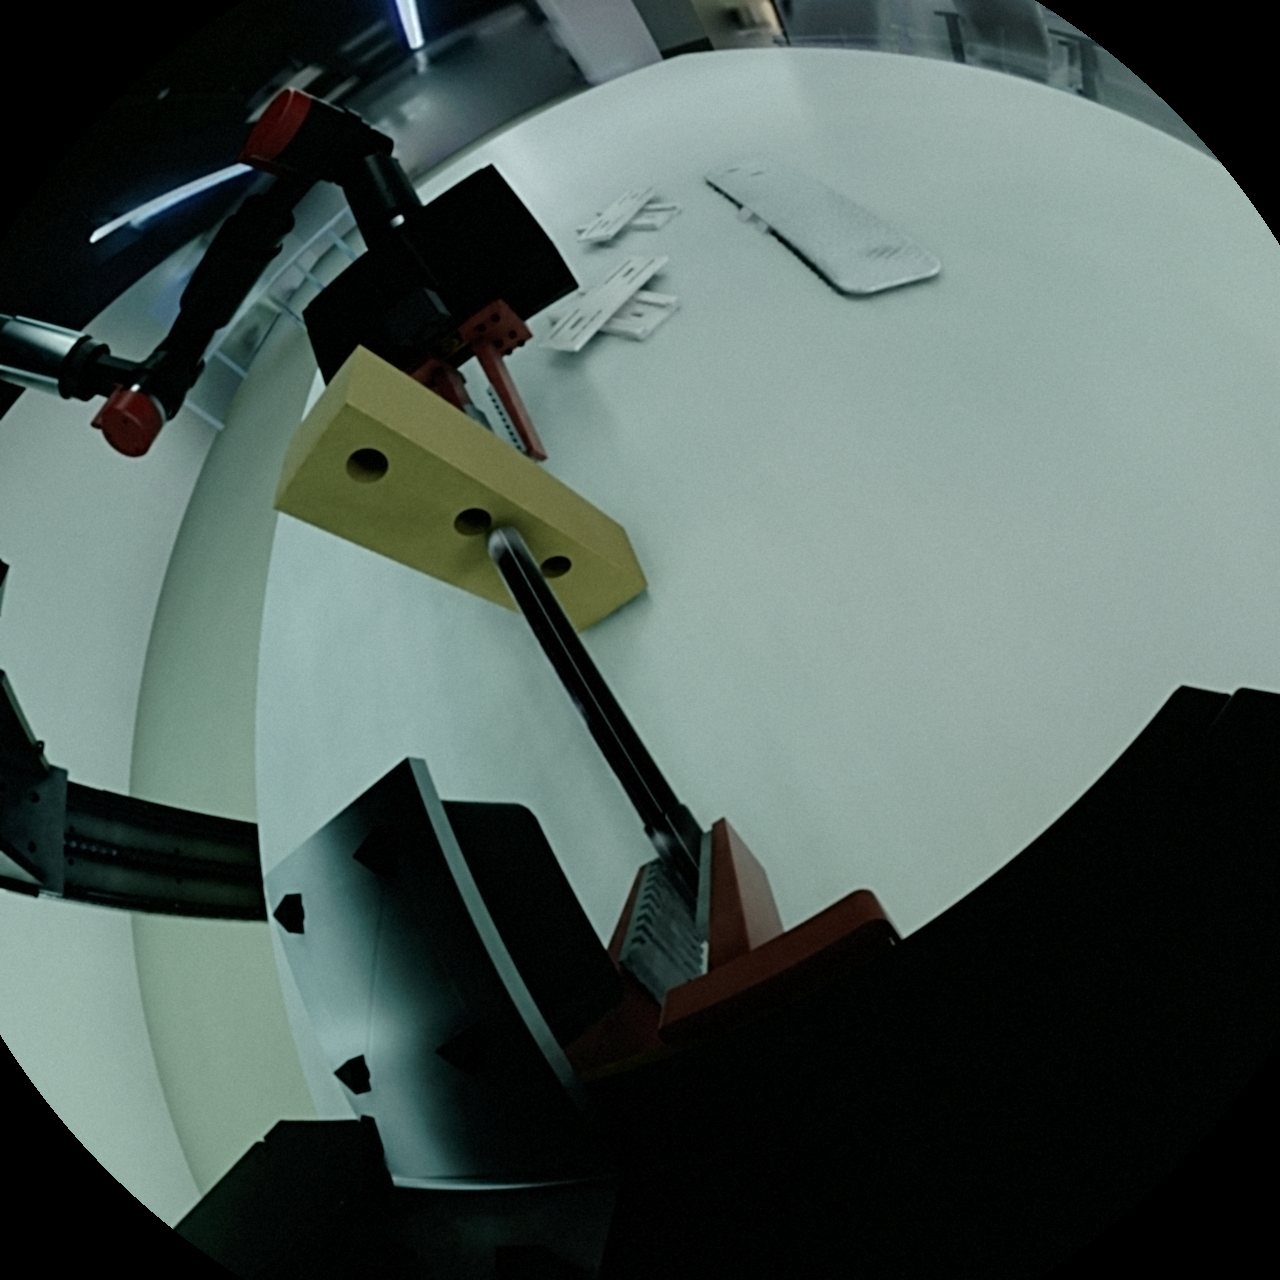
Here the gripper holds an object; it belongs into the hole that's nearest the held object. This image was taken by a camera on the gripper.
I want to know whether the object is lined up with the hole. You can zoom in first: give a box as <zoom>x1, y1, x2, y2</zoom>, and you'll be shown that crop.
<zoom>410, 470, 570, 630</zoom>
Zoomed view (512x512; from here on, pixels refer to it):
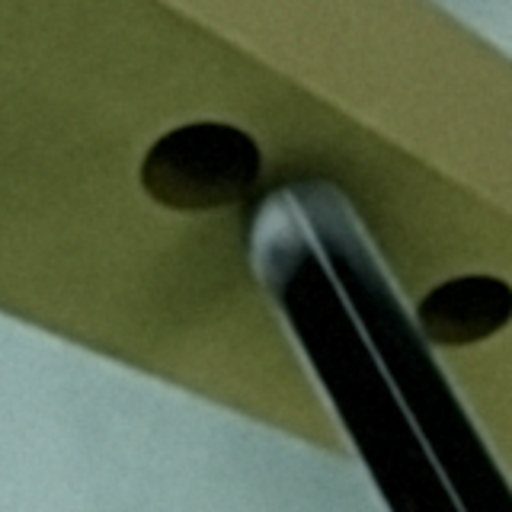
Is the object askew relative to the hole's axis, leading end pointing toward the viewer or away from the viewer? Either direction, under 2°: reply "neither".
Toward
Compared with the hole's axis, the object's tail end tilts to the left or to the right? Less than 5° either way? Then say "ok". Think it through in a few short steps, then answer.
Leading end at (289, 213)
30 mm back along its center line: (418, 445)
If it were straight, that would be at (343, 456)
The difference has a component of 76.9 px to the right
At about 11.3 px/mm, that's 76.9 / 11.3 = 6.8 mm
Its tail end leans asin(6.8 / 30) = 13° that way, so its leading end points to the left
Final answer: Right
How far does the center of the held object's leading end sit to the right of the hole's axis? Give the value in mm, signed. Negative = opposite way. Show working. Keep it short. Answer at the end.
Leading end at (289, 213), hole at (200, 168)
Gap along the axis ≈ 3.6 mm
Pushed straight in, it lands at (283, 188)
Its miss has a component of 78.3 px to the right
Scale that way ≈ 10.14 px/mm
Offset = 78.3 / 10.14 = 7.7 mm
Final answer: 7.7
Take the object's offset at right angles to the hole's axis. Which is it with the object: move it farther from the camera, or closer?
Move it closer to the camera, 5.1 mm.
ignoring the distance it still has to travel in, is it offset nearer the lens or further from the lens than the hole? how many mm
further from the lens, 5.1 mm
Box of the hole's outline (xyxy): [140, 122, 260, 211]
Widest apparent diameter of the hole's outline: 122 px
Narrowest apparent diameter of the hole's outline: 87 px
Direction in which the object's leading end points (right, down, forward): [-0.51, -0.78, 0.35]
